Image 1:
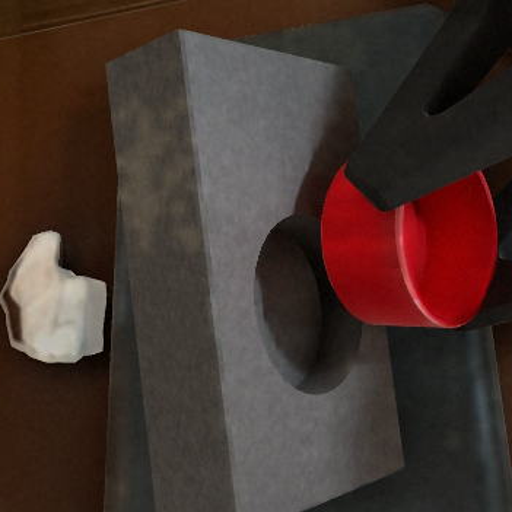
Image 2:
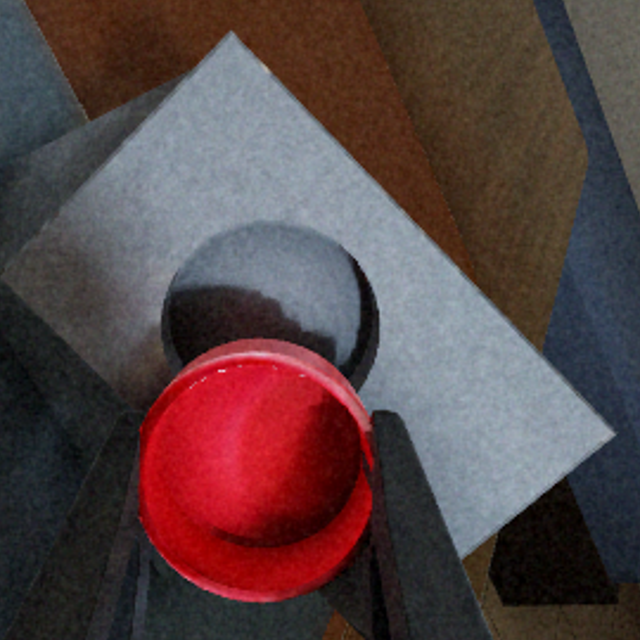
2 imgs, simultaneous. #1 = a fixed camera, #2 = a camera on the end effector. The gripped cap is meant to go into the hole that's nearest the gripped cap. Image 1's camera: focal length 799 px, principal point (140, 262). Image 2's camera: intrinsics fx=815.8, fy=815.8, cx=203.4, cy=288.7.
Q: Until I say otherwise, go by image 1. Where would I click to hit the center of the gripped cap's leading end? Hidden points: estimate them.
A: (371, 239)

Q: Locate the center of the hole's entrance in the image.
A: (312, 303)

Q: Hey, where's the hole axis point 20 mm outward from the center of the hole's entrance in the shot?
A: (418, 291)

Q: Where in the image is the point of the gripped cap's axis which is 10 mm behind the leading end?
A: (421, 235)

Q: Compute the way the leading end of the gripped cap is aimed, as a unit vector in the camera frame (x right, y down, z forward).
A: [-0.63, 0.05, 0.78]

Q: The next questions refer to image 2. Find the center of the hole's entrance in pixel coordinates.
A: (269, 329)

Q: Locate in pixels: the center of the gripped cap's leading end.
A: (260, 445)

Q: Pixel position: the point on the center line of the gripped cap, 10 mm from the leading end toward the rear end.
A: (258, 466)

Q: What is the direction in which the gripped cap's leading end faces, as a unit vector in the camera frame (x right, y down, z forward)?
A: [0.09, -0.08, 0.99]

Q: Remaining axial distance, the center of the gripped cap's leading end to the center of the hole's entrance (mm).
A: 6.3 mm

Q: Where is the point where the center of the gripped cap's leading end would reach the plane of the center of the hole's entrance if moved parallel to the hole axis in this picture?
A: (261, 430)

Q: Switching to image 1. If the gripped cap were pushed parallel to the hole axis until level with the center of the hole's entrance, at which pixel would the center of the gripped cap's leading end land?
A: (341, 244)

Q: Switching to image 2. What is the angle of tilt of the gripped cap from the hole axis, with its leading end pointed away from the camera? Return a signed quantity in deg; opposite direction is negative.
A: 6

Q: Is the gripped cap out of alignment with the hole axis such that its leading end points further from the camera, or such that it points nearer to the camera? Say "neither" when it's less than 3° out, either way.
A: further

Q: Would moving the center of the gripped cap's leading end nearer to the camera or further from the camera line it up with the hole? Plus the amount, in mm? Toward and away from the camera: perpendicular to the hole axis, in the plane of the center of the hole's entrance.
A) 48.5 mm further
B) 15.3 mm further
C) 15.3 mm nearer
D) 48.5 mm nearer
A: C

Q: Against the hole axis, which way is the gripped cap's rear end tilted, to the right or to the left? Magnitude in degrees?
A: 1° left

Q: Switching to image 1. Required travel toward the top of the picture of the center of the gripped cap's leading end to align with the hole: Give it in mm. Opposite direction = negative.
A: -9.8
